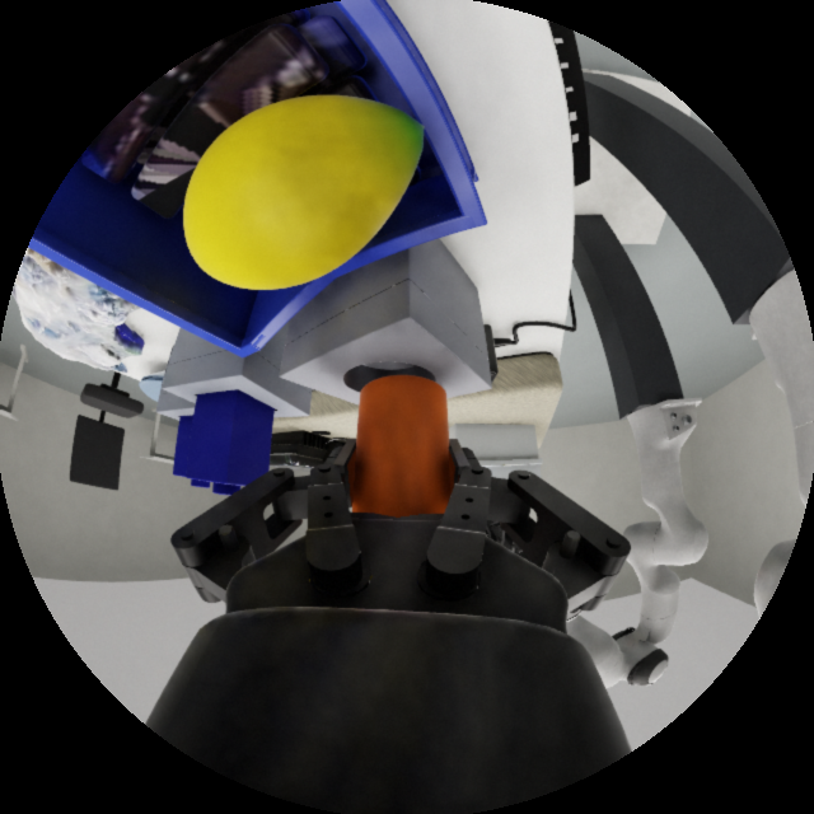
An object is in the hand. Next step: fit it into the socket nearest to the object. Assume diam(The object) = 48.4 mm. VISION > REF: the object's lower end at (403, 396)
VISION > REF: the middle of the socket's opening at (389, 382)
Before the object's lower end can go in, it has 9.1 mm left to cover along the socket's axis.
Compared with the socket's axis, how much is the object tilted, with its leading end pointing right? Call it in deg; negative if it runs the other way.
1

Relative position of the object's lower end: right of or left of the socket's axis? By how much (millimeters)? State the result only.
right, 8.0 mm

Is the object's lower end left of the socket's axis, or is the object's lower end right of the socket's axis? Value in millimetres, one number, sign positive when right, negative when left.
8.0

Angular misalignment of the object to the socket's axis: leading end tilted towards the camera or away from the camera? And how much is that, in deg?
away, 8 degrees

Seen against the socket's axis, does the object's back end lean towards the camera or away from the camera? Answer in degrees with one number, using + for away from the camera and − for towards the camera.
-8
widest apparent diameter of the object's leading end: 86 px
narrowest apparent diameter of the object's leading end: 40 px
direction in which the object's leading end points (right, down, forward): [0.01, -0.91, 0.42]
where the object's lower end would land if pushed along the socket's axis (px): (403, 381)
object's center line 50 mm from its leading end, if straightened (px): (403, 487)
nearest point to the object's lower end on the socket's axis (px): (389, 397)
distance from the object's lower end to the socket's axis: 8.0 mm
